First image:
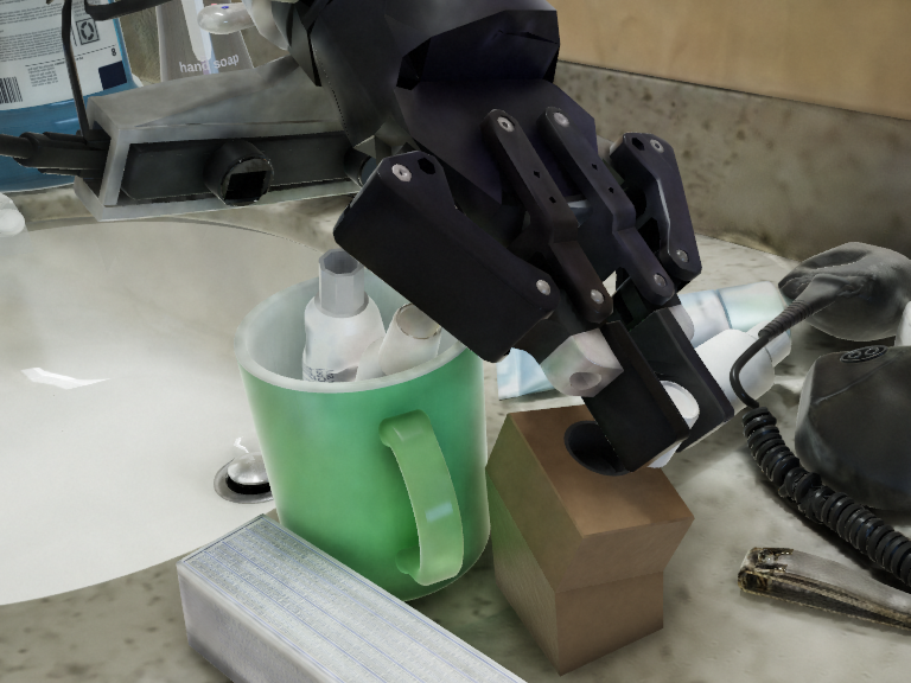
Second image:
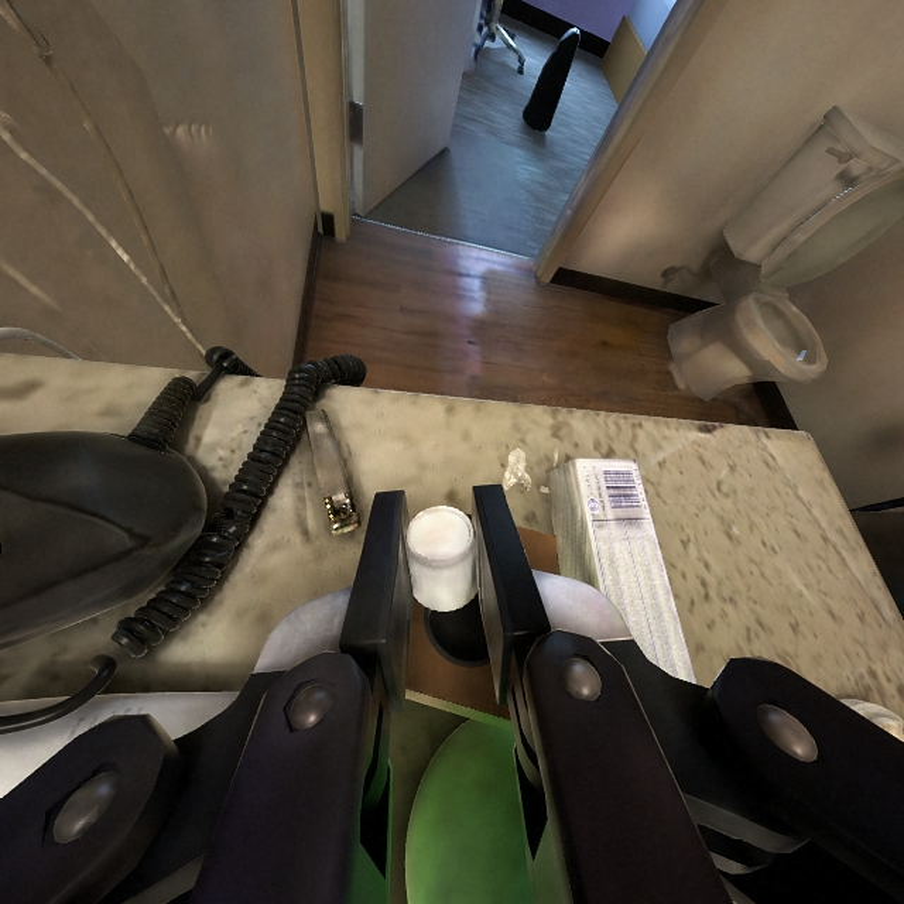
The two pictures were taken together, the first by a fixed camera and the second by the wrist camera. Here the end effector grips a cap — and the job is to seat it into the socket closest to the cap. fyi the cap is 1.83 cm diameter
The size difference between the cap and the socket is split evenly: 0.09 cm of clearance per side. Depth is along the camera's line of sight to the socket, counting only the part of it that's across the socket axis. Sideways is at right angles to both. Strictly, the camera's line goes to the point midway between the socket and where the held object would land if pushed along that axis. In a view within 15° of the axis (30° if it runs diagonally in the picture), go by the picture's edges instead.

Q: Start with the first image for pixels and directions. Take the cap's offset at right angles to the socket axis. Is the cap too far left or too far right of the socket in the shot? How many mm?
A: Right, 10 mm
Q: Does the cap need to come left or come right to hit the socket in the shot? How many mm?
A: Left, 10 mm
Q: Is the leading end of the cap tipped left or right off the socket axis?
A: Left
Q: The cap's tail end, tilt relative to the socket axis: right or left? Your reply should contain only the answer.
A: Right
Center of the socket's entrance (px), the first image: [601, 447]
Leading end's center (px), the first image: [640, 444]
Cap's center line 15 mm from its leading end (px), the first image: [667, 409]
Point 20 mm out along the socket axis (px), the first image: [625, 398]
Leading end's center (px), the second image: [444, 576]
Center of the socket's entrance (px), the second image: [468, 615]
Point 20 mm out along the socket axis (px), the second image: [480, 587]
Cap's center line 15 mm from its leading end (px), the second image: [441, 543]
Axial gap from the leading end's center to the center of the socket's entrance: 6 mm
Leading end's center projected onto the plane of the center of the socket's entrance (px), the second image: [443, 584]
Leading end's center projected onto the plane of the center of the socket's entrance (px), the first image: [633, 458]
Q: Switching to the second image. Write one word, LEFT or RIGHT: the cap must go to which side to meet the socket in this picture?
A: RIGHT
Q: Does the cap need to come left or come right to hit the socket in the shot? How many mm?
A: Right, 9 mm
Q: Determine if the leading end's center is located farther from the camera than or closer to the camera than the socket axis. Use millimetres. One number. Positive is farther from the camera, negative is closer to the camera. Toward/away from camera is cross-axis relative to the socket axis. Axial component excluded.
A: 5
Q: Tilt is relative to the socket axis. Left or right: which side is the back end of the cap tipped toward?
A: Left
